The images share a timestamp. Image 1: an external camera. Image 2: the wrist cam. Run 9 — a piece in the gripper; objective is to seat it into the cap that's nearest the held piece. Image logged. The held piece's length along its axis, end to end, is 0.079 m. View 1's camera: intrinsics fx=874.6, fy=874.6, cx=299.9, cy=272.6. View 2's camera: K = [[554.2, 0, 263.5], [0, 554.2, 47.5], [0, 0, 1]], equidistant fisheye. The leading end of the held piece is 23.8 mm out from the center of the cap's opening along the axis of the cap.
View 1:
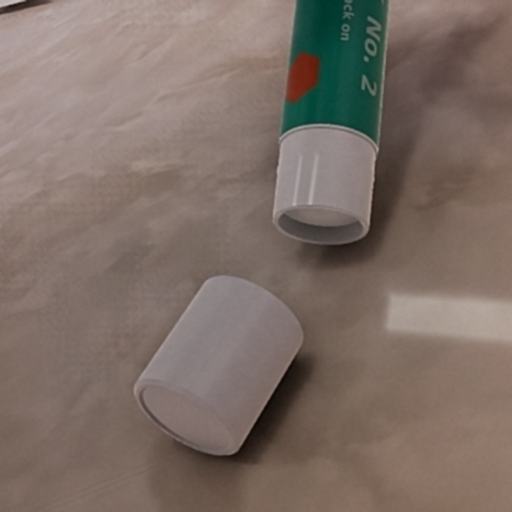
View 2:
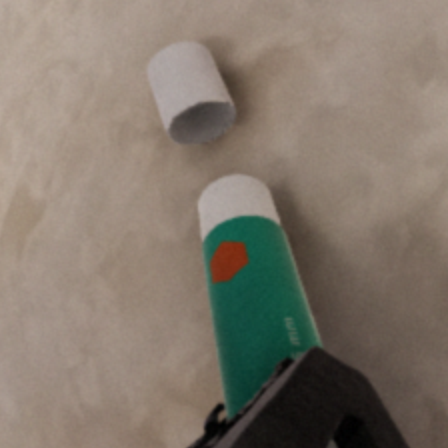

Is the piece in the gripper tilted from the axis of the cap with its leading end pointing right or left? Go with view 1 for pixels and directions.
Right
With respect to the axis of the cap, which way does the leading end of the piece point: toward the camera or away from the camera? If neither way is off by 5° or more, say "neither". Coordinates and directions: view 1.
Away
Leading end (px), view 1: [320, 226]
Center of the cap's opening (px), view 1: [251, 316]
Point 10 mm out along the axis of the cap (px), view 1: [278, 274]
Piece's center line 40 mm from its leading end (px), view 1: [338, 42]
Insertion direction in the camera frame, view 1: [-0.44, 0.71, -0.55]
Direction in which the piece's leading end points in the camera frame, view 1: [-0.10, 0.94, -0.34]
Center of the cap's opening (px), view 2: [202, 123]
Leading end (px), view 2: [234, 203]
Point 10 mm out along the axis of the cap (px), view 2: [214, 154]
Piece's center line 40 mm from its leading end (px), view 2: [264, 331]
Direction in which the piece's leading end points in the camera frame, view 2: [-0.18, -0.39, 0.90]
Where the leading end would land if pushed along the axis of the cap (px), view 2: [203, 127]
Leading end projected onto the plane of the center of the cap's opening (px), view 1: [259, 322]
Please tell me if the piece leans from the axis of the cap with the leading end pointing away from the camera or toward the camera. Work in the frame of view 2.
Away
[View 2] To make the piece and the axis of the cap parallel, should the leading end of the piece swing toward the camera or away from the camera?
Toward
